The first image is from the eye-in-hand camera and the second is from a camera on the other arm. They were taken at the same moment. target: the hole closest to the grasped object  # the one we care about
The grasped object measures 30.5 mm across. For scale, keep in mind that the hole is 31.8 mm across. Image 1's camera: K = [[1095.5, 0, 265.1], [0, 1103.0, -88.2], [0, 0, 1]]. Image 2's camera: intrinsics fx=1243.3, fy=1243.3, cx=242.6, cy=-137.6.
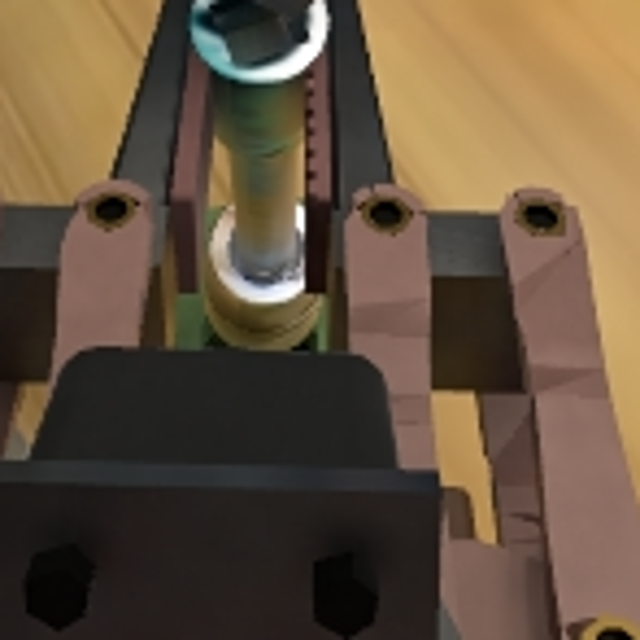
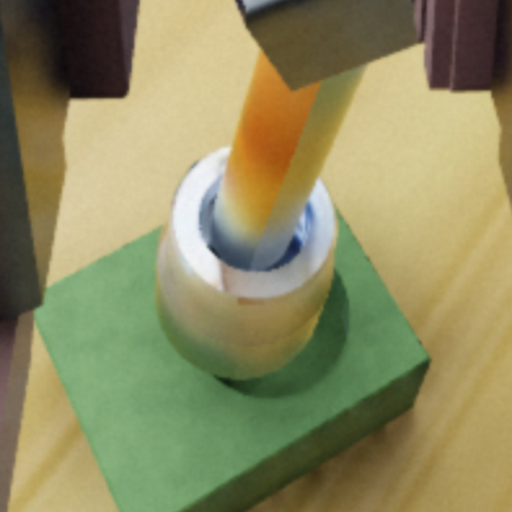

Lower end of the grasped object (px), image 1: [262, 295]
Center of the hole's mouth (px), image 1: [258, 342]
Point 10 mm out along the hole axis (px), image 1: [259, 327]
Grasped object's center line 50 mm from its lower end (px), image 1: [267, 224]
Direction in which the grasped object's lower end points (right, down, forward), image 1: [-0.02, 0.60, 0.80]
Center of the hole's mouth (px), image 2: [268, 312]
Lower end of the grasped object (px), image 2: [237, 294]
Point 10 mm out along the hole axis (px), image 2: [268, 296]
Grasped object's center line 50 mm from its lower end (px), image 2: [262, 181]
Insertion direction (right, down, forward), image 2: [0.02, 0.59, 0.80]
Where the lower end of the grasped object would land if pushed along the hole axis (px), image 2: [238, 320]
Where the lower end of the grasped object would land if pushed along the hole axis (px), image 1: [261, 320]
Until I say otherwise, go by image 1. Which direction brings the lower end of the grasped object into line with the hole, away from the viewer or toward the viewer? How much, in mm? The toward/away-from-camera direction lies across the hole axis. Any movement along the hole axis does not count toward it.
Toward, 6.0 mm
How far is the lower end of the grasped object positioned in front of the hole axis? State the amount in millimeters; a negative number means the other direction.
-6.0
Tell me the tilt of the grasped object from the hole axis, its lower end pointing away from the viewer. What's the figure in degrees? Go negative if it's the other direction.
6
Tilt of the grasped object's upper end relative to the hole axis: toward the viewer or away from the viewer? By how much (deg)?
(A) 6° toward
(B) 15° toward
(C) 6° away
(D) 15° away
A
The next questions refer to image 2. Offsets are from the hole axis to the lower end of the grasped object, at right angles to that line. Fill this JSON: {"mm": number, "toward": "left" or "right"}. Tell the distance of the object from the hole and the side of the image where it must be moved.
{"mm": 5.8, "toward": "right"}
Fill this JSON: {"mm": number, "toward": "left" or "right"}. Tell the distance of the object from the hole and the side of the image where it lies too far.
{"mm": 5.8, "toward": "left"}
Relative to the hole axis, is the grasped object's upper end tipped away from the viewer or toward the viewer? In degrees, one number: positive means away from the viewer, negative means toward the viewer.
2
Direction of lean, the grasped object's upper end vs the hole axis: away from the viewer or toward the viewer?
Away
